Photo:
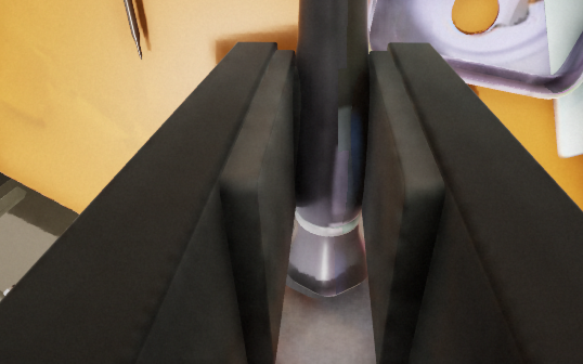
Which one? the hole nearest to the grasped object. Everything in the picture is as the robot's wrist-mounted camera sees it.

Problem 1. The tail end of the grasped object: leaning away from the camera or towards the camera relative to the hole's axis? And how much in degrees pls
Towards, 3.9°
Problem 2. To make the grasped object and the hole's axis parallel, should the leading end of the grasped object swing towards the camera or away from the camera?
Towards
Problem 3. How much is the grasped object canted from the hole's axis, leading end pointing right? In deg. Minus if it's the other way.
0.2
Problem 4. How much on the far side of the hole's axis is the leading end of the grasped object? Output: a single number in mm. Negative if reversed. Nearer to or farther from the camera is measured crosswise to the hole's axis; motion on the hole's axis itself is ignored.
-5.6
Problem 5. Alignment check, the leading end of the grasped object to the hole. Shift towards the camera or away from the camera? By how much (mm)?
Away, 5.6 mm
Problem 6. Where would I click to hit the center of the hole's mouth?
[318, 263]
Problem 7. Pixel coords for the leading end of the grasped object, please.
[327, 264]
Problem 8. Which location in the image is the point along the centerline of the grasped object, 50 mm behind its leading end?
[332, 29]
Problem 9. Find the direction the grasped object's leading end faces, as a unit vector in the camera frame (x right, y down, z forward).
[0.01, 0.85, 0.53]
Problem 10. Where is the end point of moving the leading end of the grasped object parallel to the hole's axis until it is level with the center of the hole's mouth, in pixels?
[326, 282]
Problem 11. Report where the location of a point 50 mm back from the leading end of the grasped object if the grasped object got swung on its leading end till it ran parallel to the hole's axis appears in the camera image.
[333, 24]
